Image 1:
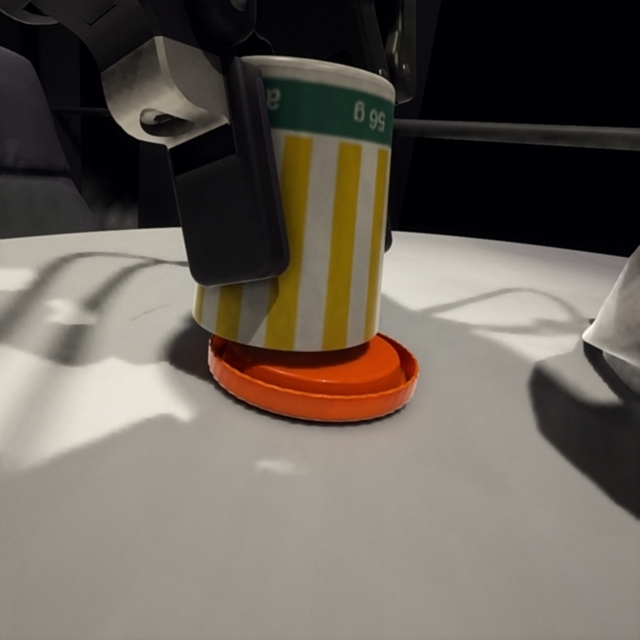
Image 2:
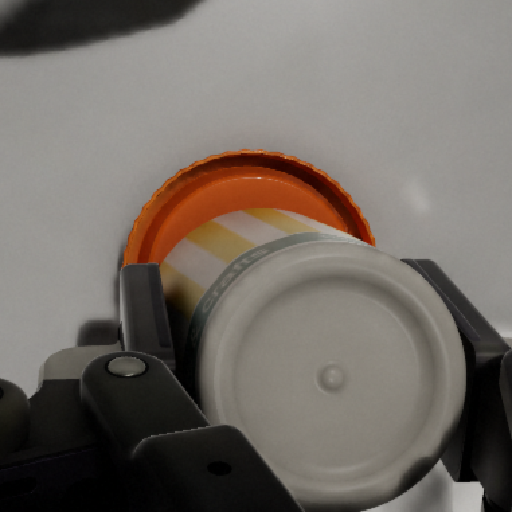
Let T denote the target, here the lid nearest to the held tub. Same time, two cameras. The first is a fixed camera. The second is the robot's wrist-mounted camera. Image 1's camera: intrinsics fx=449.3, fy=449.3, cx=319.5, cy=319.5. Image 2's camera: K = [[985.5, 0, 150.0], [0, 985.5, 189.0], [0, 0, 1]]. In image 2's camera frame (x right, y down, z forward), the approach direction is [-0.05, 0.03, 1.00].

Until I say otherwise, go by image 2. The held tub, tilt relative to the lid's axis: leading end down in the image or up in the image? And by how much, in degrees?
Up, 1 degree
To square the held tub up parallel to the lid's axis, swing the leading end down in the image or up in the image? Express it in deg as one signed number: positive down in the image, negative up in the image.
+1
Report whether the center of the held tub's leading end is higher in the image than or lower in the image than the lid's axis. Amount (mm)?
Lower, 9 mm
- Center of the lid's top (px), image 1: [316, 342]
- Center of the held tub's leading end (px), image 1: [287, 315]
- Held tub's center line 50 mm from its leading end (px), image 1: [307, 99]
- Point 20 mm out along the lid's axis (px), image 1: [327, 263]
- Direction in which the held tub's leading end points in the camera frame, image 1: [-0.11, 0.94, 0.32]
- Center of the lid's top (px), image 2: [253, 280]
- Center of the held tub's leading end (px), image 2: [262, 329]
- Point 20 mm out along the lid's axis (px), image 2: [271, 287]
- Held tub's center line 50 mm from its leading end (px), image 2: [328, 374]
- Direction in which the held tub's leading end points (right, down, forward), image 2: [-0.07, 0.01, 1.00]
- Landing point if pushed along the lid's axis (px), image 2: [258, 326]
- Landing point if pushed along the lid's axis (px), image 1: [285, 332]
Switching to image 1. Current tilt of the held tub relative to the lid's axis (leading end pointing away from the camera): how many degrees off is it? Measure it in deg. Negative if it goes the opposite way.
0
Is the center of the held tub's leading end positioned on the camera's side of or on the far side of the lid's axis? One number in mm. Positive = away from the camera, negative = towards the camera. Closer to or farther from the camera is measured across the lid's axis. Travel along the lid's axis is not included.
+4
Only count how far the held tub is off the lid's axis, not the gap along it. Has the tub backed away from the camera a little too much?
Yes
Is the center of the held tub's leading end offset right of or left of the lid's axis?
Left
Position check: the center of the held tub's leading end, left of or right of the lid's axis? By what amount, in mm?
Left, 8 mm
